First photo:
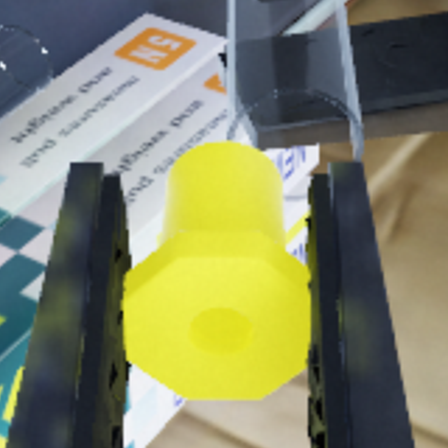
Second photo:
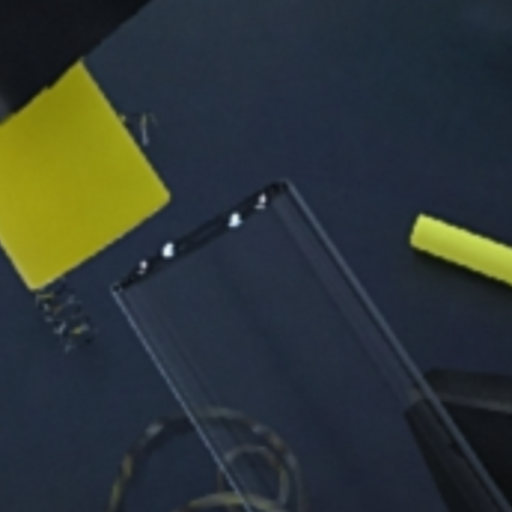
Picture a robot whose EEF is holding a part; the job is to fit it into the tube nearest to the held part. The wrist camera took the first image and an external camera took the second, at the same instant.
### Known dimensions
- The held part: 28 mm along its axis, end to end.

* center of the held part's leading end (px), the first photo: (224,186)
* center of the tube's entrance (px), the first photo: (295,146)
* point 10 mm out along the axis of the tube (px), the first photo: (297,190)
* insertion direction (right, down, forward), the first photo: [0.02, -0.53, 0.84]
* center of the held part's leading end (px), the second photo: (102,245)
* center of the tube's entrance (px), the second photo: (198,232)
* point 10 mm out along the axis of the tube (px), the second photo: (135,136)
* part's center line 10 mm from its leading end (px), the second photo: (43,156)
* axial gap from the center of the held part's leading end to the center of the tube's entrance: 3 mm
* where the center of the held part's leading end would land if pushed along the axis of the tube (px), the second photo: (121,276)
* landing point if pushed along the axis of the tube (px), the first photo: (224,172)

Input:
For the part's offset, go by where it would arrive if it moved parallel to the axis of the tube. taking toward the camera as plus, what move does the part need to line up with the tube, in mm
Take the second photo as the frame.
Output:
+7 mm

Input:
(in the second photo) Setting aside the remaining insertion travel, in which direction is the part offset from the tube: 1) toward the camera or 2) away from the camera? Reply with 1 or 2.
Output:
2
